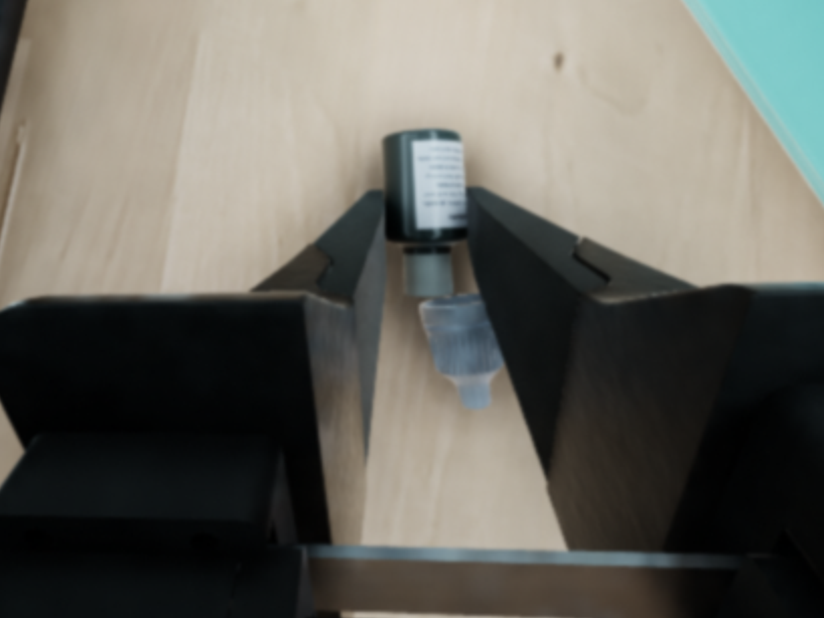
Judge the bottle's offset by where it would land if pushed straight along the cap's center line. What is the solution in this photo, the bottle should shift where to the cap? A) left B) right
B
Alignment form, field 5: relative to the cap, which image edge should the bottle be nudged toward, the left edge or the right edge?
Right edge
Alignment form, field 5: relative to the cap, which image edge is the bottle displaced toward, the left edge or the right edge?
Left edge
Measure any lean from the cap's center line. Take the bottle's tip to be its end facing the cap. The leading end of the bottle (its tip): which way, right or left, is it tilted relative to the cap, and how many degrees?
Left, 7°
